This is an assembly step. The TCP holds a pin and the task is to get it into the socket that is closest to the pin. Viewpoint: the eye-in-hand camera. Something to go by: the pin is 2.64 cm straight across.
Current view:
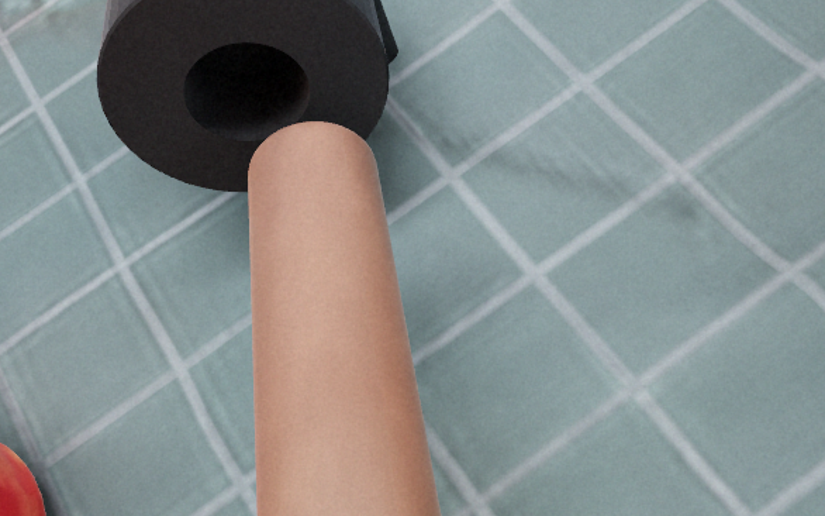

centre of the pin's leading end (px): (311, 163)
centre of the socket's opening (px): (247, 94)
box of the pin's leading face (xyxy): [251, 116, 370, 205]
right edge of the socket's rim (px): (309, 90)
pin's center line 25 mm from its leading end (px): (321, 254)
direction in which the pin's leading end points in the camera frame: [-0.12, -0.73, 0.68]
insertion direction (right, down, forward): [-0.13, -0.75, 0.65]
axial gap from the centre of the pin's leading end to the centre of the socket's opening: 24.5 mm
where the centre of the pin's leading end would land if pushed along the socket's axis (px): (302, 87)
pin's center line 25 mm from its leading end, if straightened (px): (323, 256)
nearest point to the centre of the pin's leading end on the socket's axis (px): (251, 170)
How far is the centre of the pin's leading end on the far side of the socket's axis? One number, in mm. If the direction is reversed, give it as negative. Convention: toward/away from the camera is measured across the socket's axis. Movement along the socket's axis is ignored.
-0.9
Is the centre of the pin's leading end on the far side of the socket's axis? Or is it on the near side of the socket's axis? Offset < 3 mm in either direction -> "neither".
neither
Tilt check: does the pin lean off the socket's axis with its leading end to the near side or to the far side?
far side
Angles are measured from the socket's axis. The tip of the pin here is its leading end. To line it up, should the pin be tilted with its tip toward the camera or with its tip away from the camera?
Tilt it 1.7° with its tip toward the camera.
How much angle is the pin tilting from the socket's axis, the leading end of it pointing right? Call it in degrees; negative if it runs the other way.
0.7
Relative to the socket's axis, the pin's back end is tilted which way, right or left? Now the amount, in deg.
left, 0.7°
